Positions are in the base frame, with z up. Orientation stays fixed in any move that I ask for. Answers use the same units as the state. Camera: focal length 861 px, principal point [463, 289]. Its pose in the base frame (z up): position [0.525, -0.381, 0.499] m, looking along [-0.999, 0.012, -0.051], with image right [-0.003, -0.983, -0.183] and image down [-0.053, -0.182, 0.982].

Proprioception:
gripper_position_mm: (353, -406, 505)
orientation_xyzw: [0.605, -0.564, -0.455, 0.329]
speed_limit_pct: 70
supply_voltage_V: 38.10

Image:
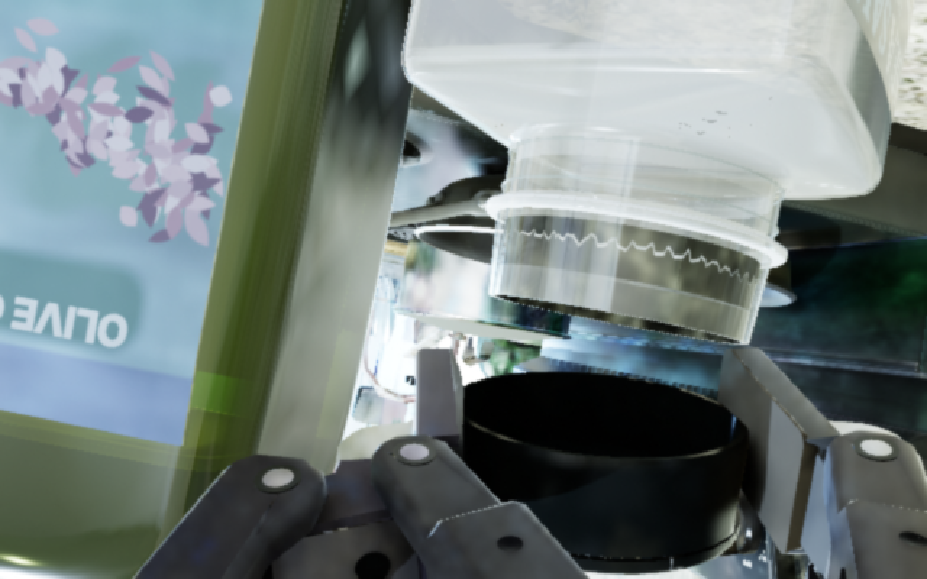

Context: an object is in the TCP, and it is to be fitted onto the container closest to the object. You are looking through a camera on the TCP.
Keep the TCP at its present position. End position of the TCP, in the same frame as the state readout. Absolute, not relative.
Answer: (353, -406, 505)

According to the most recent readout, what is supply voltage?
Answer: 38.10 V
